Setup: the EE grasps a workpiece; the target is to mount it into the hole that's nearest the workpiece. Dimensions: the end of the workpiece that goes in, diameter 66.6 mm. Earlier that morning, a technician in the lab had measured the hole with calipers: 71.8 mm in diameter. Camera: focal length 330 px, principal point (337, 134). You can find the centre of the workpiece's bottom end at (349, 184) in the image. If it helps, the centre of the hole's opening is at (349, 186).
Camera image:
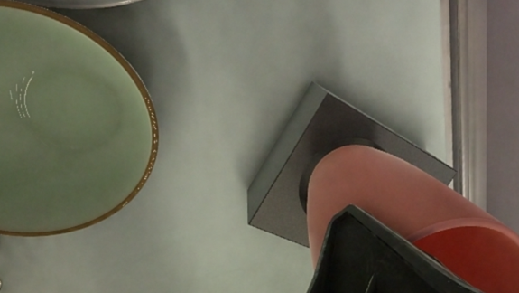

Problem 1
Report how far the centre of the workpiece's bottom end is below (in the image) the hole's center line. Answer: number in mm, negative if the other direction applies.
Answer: -12.4

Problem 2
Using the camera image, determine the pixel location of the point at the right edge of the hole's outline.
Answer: (395, 180)

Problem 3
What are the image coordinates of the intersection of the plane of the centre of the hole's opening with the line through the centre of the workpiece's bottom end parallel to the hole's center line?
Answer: (340, 171)

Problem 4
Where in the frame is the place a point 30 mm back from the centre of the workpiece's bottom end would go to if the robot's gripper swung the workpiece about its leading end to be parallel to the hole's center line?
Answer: (366, 207)

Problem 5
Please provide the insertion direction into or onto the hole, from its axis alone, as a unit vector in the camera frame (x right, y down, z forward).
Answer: [-0.26, -0.29, 0.92]

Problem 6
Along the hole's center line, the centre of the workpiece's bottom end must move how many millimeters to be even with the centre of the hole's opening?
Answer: 20.8 mm
